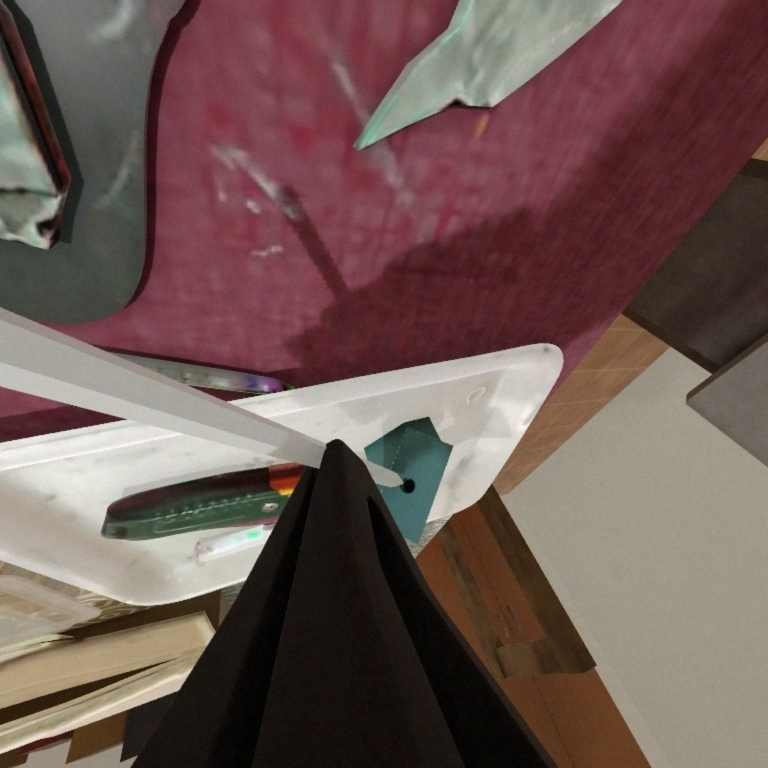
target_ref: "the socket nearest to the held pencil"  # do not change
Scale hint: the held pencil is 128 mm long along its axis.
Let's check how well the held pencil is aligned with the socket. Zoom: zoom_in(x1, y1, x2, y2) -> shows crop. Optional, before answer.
zoom_in(340, 440, 440, 540)
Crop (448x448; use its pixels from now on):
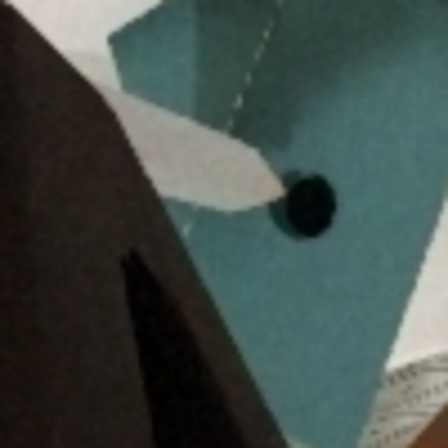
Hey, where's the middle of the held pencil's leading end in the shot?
(278,190)
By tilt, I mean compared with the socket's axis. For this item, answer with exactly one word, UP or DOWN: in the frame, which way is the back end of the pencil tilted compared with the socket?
UP
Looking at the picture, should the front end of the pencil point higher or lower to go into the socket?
higher
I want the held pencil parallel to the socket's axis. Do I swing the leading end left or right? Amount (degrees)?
left, 11 degrees
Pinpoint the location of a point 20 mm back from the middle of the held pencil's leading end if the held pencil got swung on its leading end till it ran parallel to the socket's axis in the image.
(257,184)
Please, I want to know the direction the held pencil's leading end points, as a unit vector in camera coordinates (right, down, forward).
[0.33, 0.38, 0.86]
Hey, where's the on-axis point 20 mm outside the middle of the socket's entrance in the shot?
(285,199)
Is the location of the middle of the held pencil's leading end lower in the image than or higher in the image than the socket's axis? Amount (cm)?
higher, 0.1 cm
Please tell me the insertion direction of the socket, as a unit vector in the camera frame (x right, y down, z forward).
[0.15, 0.34, 0.93]
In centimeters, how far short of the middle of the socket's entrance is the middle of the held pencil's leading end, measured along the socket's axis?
Can't tell exactly when looking along the axis: probably 0 to 1.4 cm. A side view would help.
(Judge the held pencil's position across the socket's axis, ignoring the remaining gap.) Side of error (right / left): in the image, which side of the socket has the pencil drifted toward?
Left
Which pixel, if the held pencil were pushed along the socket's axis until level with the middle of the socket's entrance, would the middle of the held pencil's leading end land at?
(281,191)
